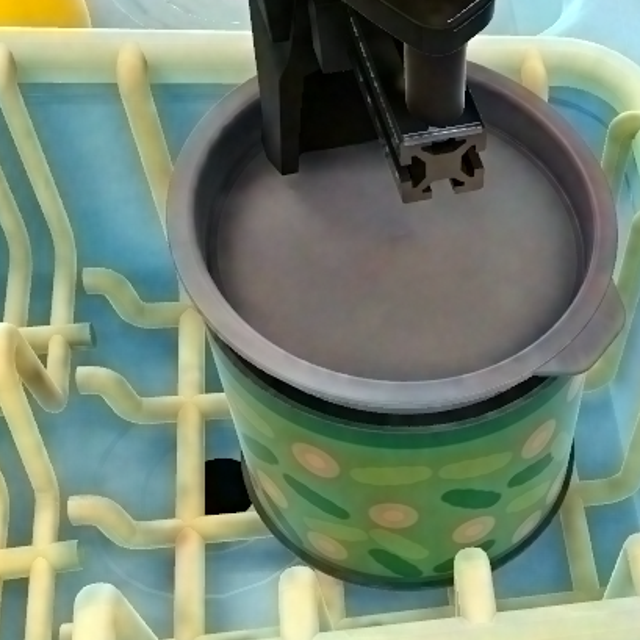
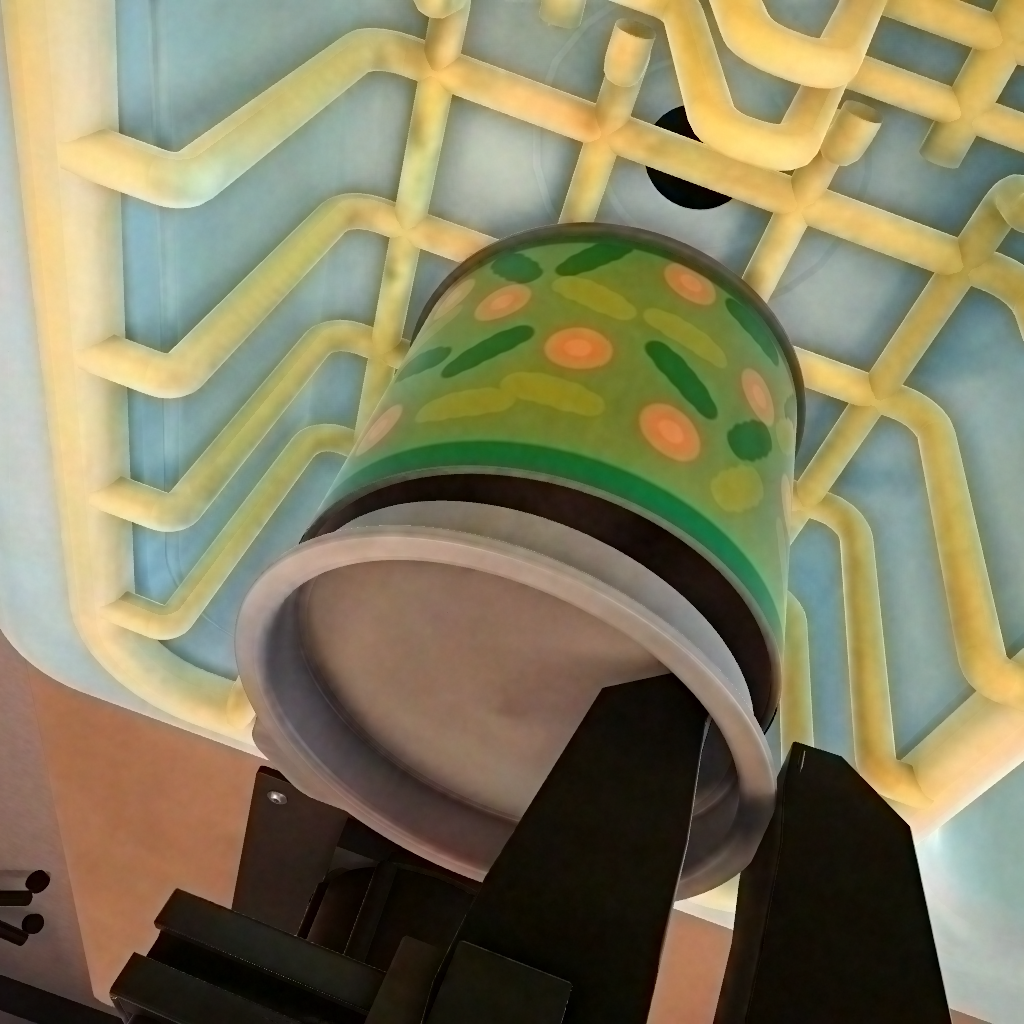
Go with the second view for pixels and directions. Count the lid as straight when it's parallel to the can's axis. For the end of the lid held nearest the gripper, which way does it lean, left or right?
left
